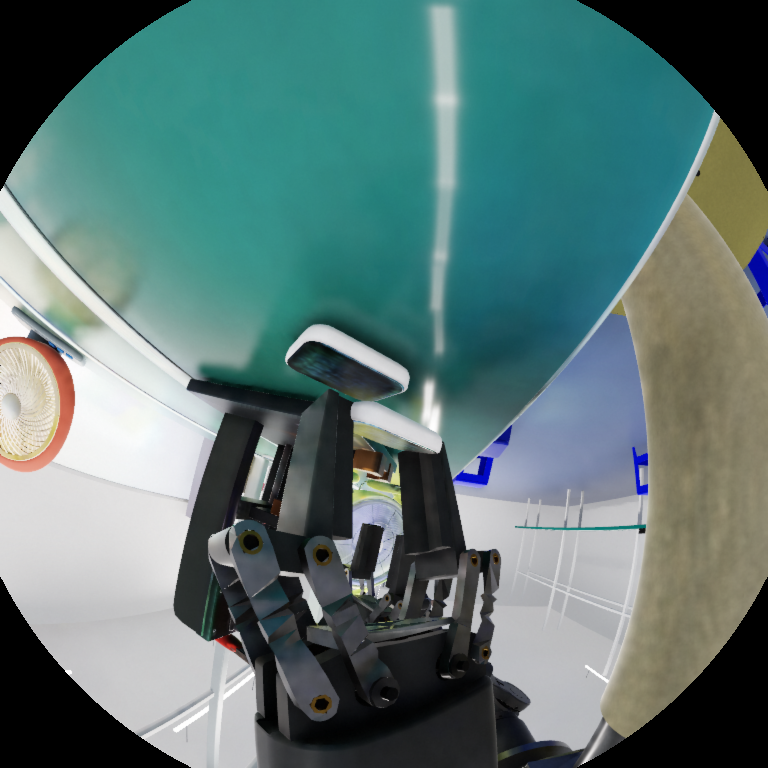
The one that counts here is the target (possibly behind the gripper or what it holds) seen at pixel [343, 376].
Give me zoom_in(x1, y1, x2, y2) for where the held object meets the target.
zoom_in(240, 260, 540, 560)
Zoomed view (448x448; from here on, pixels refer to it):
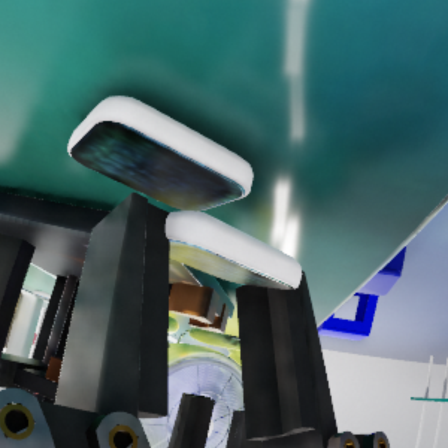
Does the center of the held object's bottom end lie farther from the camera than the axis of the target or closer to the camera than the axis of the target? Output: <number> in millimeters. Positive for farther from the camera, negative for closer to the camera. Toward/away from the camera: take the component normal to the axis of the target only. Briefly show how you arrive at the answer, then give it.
Leading end at (222, 233), target at (154, 174)
Gap along the axis ≈ 6.2 mm
Pushed straight on, it lands at (226, 214)
Its miss has a component of 19.9 px farther from the camera
Scale that way ≈ 1.25 px/mm
Offset = 19.9 / 1.25 = 15.9 mm
=> 15.9
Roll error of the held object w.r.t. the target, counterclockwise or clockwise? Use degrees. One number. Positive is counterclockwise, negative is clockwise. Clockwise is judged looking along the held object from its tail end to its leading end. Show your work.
Across its leading end, its midline runs from (168, 207) to (268, 254)
Matched to the target, that would run from (165, 207) to (271, 255)
So it's rolled about 5° clockwise
=> -5
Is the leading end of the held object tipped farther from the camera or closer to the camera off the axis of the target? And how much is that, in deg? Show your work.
If it were straight, the held object would be seen about 72° from end-on
It's seen about 78° from end-on
Its tail end leans 78 - 72 = 6° farther from the camera, so its leading end points closer to the camera
=> 6° closer
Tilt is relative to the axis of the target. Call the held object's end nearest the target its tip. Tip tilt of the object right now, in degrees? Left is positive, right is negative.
-3°
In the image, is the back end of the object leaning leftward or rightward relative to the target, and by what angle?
Leftward, 3°
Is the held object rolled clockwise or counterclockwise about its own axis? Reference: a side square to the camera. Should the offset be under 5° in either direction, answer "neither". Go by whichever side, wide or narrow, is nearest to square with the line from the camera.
Clockwise
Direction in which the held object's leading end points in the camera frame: [0.28, -0.91, 0.31]
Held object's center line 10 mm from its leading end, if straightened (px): (215, 264)
